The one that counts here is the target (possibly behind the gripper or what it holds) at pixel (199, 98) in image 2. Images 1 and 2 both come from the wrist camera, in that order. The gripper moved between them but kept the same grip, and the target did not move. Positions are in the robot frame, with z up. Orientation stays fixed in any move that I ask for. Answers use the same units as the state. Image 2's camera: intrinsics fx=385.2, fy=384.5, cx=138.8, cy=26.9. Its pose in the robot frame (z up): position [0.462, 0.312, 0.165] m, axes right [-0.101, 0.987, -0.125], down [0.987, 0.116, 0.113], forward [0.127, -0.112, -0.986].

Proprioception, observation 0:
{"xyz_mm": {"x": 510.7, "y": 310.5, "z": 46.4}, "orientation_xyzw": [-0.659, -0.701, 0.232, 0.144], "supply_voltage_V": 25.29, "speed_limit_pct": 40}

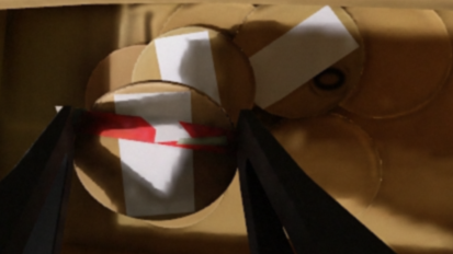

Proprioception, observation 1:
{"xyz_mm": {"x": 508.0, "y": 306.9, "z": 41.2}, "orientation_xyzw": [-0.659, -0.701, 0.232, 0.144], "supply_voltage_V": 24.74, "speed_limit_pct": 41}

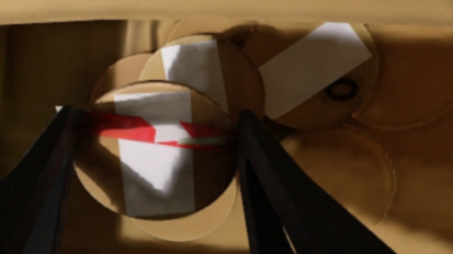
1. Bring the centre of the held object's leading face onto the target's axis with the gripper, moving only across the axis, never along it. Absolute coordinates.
{"x": 499.0, "y": 321.9, "z": 41.2}
